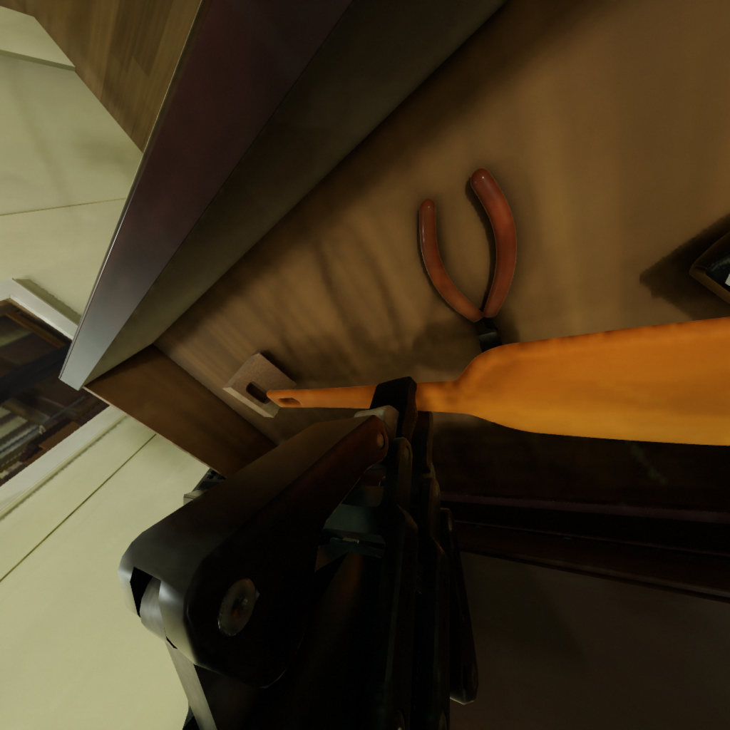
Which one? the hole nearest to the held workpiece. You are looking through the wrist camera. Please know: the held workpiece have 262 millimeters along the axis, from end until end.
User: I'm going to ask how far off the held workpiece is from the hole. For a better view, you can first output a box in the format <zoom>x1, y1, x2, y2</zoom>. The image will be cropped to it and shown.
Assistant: <zoom>220, 350, 330, 460</zoom>
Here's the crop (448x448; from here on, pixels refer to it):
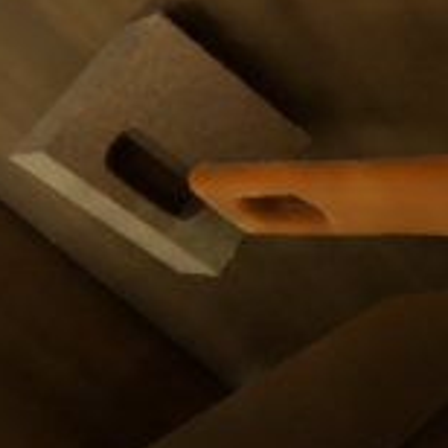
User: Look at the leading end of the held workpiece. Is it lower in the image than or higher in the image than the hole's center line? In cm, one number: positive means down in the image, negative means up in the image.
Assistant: 0.7
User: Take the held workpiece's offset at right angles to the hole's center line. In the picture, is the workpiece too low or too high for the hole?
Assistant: It's too low in the picture.
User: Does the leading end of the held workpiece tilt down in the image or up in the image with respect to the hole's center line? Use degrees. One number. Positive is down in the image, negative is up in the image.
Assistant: -1
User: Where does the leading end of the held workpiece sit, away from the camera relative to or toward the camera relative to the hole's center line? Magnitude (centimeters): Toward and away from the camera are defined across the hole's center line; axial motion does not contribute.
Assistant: away, 0.4 cm
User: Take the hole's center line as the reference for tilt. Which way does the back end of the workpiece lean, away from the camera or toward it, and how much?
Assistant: Away from the camera, 4 degrees.
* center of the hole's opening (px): [159, 175]
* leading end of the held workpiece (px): [223, 200]
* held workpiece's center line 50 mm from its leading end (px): [351, 201]
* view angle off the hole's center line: 22 degrees
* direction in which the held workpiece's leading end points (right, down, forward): [-0.77, 0.09, 0.64]
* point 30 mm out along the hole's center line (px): [212, 171]
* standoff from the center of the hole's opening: 2.6 cm
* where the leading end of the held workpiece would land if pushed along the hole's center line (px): [175, 201]
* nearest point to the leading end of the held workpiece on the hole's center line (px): [205, 172]
